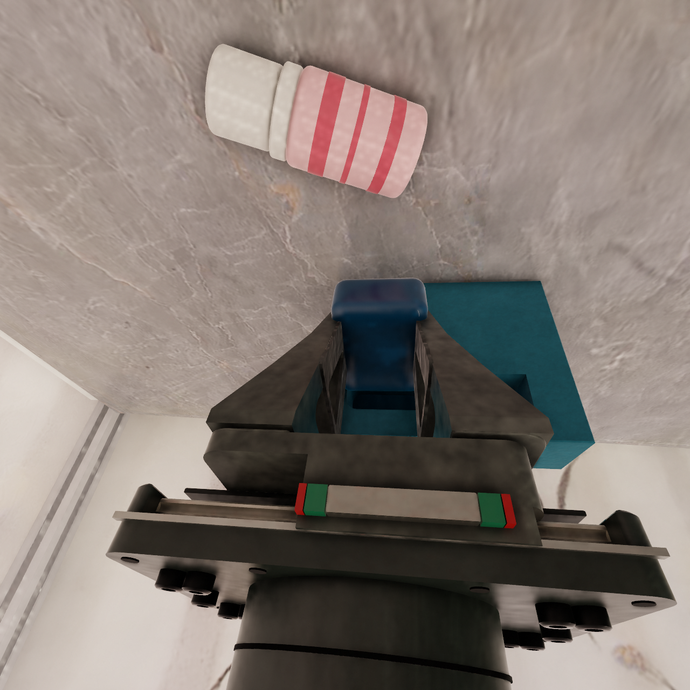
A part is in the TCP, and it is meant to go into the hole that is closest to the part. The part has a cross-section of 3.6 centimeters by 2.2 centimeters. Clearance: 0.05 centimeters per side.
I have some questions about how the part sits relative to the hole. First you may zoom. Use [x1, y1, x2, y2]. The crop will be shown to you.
[250, 250, 470, 470]
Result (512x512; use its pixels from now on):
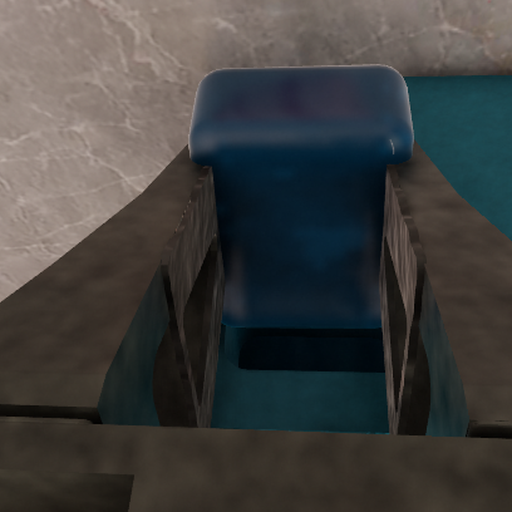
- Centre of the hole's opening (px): (315, 319)
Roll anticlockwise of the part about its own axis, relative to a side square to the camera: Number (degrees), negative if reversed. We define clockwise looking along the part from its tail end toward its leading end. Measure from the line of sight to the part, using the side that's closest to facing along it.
-1
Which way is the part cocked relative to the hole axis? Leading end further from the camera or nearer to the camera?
Nearer
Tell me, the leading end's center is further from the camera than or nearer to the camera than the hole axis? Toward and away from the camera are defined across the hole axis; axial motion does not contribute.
Further
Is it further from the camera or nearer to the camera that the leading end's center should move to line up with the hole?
Nearer
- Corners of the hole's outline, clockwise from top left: (229, 271), (404, 272), (410, 373), (222, 369)
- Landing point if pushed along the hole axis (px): (304, 309)
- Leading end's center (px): (303, 295)
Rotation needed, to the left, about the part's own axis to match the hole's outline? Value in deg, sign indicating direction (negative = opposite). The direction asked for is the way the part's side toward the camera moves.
0
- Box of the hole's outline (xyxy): [222, 271, 410, 373]
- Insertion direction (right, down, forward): [0.09, 0.58, 0.81]
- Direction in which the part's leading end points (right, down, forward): [0.08, 0.72, 0.69]
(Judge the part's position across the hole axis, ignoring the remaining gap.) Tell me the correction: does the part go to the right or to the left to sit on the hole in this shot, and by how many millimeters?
To the right, 2.3 millimeters
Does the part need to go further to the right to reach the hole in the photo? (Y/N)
Y
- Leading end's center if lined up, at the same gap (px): (315, 306)
